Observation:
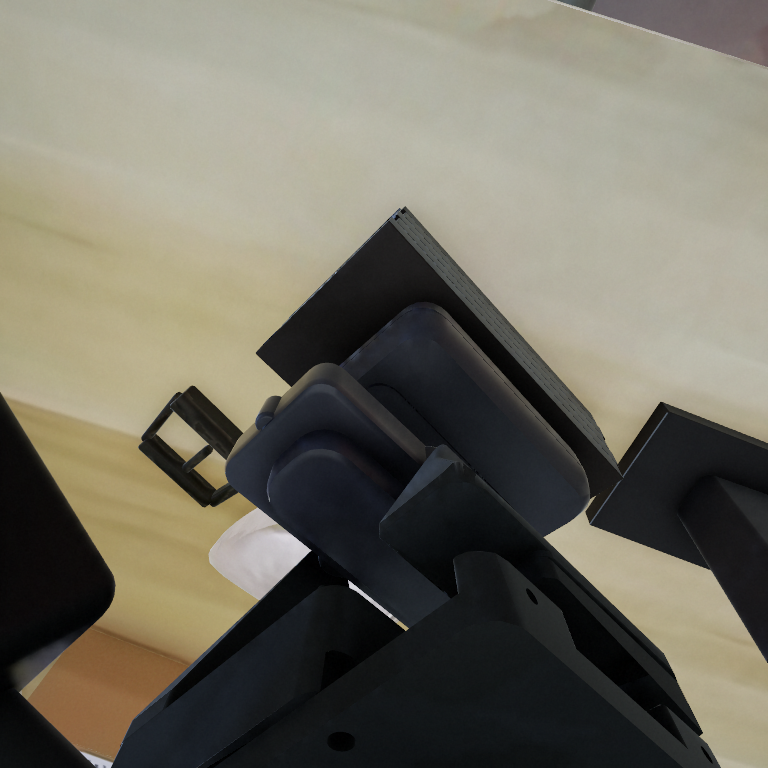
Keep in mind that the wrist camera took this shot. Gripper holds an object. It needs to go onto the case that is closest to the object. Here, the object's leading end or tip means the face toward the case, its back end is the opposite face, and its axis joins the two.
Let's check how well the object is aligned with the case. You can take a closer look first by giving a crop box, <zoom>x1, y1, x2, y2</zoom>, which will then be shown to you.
<zoom>150, 180, 600, 630</zoom>
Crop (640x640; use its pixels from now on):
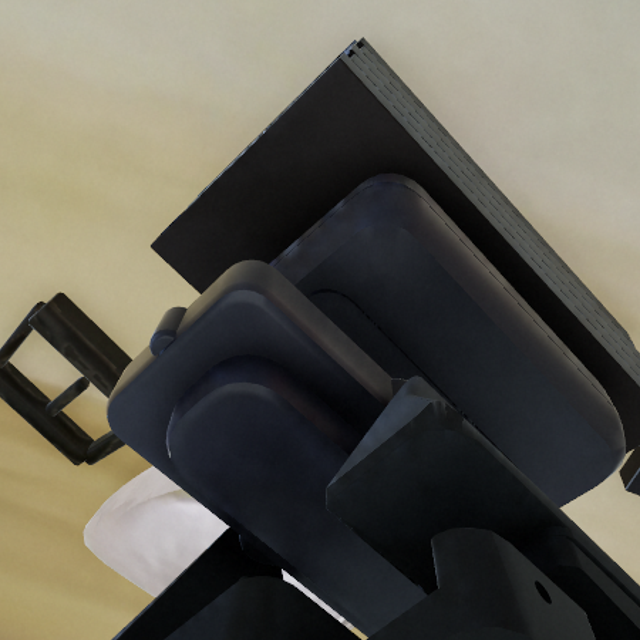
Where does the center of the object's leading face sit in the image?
(334, 455)
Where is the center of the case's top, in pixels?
(415, 422)
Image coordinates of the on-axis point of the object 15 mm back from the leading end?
(333, 493)
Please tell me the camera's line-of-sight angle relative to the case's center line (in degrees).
34
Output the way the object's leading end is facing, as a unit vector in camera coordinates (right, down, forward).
[0.01, -0.37, 0.93]
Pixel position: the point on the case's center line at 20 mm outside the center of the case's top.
(414, 465)
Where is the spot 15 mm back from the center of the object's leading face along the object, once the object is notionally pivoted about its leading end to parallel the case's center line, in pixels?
(327, 495)
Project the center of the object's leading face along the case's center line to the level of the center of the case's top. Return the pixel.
(347, 382)
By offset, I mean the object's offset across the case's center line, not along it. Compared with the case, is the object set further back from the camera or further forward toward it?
Further forward
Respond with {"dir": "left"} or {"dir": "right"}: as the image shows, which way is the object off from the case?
{"dir": "left"}
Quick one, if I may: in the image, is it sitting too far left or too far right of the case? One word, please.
left
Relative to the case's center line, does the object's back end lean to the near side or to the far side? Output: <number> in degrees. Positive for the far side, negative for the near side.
-3
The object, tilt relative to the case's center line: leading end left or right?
Left
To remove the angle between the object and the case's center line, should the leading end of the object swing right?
Yes
